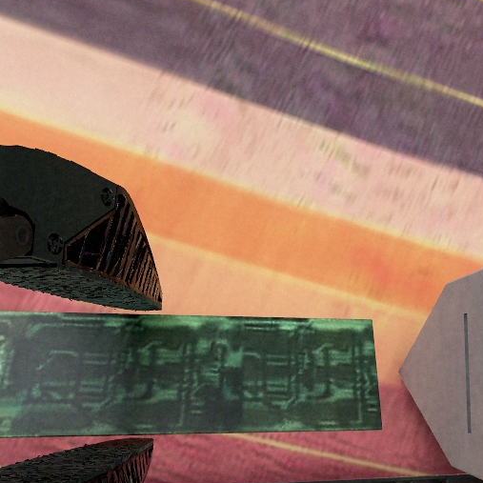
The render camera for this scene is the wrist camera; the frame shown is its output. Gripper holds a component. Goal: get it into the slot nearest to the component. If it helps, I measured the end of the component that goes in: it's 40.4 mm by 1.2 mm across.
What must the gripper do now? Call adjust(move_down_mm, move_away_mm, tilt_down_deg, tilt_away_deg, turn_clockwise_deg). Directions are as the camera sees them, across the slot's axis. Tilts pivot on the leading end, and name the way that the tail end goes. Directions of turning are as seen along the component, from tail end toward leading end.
adjust(0.4, -2.5, 0, 1, 21)
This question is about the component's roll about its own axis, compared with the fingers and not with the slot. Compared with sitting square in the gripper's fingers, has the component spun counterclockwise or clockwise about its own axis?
Counterclockwise
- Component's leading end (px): [376, 372]
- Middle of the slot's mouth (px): [467, 372]
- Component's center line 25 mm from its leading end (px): [305, 372]
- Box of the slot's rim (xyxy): [463, 312, 471, 434]
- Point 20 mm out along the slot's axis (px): [413, 373]
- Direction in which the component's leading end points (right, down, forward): [0.97, 0.04, 0.23]
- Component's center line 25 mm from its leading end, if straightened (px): [305, 372]
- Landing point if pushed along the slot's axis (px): [464, 371]
